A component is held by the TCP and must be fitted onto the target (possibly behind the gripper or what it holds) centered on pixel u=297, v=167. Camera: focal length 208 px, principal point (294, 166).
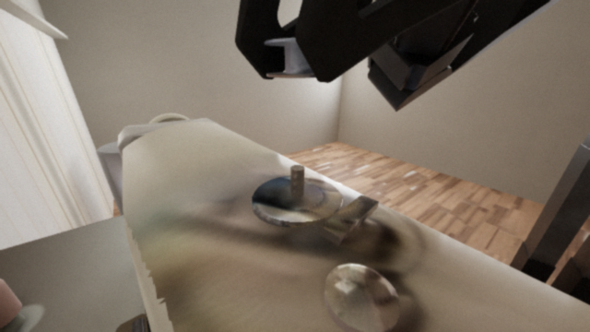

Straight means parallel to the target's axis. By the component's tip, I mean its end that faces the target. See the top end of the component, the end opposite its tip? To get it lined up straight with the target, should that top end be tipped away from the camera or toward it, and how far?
Away from the camera, 3.4 degrees.
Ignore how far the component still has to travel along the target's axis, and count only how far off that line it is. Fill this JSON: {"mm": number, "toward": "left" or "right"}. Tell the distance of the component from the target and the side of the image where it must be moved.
{"mm": 1.1, "toward": "left"}
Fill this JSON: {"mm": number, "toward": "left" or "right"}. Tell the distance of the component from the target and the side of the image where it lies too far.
{"mm": 1.1, "toward": "right"}
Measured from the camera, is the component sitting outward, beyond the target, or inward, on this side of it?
Inward
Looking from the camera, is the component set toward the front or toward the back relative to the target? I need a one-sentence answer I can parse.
It is set toward the front.
